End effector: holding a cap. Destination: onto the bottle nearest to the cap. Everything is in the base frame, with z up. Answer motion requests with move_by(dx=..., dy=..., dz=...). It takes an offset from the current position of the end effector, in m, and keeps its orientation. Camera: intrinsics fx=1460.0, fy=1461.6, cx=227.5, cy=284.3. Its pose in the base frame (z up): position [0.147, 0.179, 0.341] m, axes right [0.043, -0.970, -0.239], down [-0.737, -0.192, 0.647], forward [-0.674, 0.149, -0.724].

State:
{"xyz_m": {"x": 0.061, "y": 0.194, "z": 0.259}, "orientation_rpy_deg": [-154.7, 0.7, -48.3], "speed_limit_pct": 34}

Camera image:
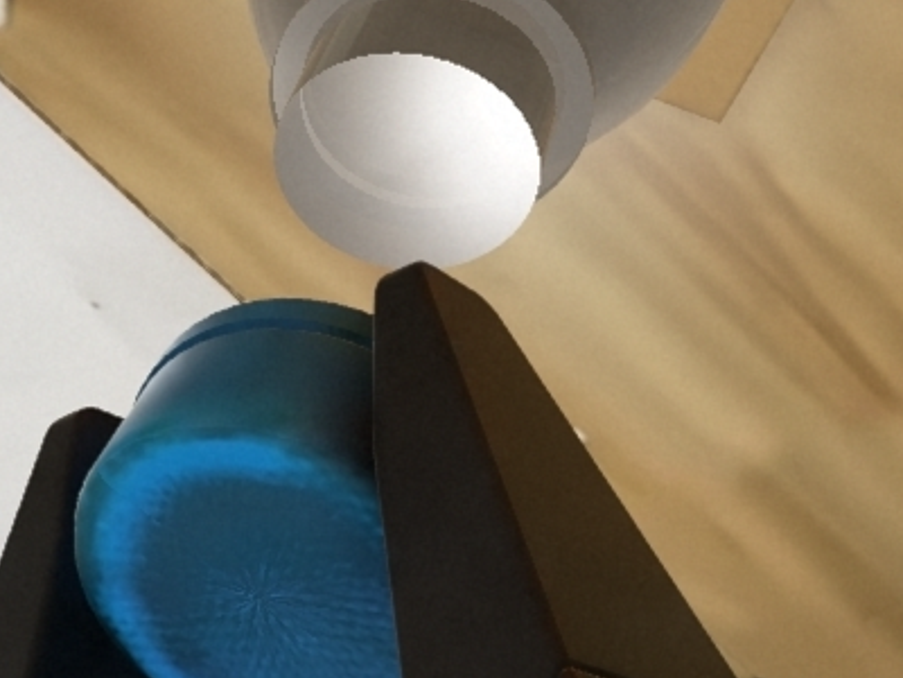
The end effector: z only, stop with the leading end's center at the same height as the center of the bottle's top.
move_by(dx=0.000, dy=0.000, dz=-0.036)
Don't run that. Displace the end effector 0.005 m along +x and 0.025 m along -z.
move_by(dx=0.005, dy=0.000, dz=-0.025)
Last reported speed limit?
34%
